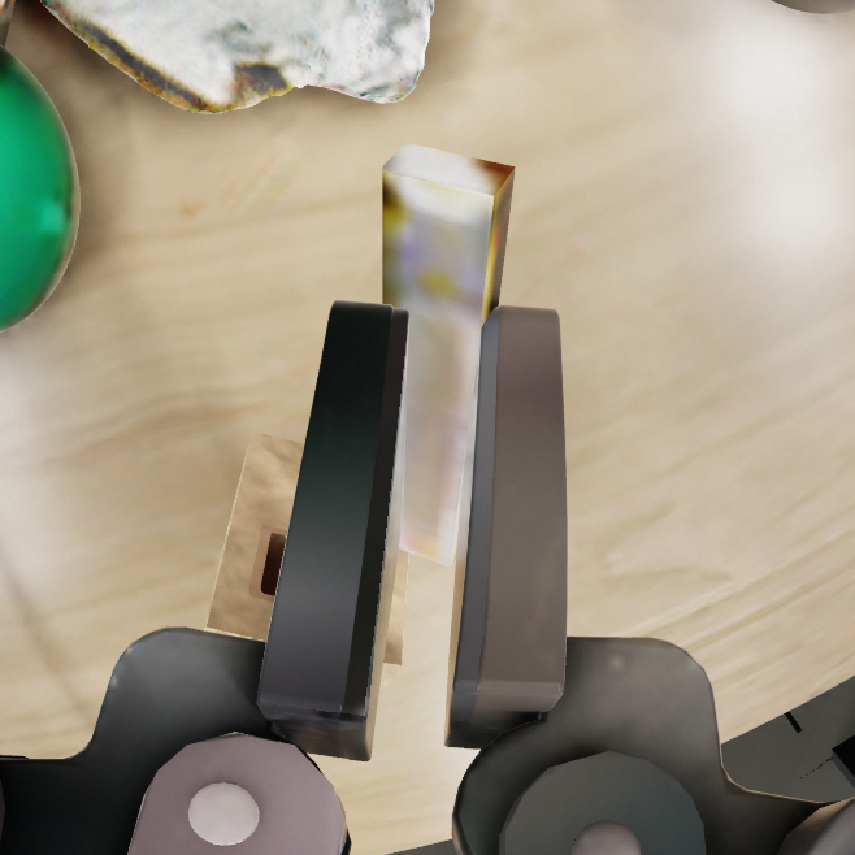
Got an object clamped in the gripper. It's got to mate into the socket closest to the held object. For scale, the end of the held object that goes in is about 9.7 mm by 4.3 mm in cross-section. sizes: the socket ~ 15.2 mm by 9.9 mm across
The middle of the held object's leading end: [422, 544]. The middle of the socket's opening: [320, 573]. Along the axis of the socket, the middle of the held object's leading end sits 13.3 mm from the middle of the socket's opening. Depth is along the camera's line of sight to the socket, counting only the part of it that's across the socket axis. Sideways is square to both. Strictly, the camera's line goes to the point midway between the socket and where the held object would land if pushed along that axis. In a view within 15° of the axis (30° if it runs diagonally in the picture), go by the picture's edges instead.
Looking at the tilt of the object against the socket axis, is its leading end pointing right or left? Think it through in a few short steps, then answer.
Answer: Leading end at [422, 544]
50 mm back along its center line: [438, 237]
If it were straight, that would be at [587, 253]
The difference has a component of 142.5 px left
At about 11.97 px/mm, that's 142.5 / 11.97 = 11.9 mm
Its tail end leans asin(11.9 / 50) = 14° that way, so its leading end points right
Answer: Right

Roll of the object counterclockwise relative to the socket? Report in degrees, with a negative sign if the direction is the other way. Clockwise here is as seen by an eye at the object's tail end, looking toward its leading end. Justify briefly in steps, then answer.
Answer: Across its leading end, its midline runs from [389, 531] to [456, 558]
Matched to the socket, that would run from [385, 542] to [460, 546]
So it's rolled about 23° clockwise
Answer: -23

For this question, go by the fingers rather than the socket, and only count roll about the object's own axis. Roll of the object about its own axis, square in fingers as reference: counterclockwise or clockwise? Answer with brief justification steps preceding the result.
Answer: Across its leading end, its midline runs from [389, 531] to [456, 558]
Square in the fingers, that would run from [385, 542] to [460, 546]
So it's rolled about 22° clockwise
Answer: Clockwise

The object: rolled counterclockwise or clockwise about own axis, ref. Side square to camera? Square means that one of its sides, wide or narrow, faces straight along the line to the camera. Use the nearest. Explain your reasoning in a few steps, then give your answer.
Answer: Across its leading end, its midline runs from [389, 531] to [456, 558]
Square to the camera, that would run from [385, 542] to [460, 546]
So it's rolled about 23° clockwise
Answer: Clockwise

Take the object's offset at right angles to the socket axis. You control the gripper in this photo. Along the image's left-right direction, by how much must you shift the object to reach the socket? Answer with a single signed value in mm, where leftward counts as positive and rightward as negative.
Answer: +10.1 mm

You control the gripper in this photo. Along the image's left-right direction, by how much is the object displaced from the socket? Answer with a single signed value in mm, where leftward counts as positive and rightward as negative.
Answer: -10.1 mm

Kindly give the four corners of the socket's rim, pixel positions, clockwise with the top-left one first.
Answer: [271, 532], [377, 554], [371, 615], [259, 592]

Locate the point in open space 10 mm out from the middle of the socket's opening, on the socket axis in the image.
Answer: [334, 541]

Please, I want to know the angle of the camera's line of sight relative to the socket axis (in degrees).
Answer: 28

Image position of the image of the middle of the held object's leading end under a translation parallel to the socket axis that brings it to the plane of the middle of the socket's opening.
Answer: [395, 588]
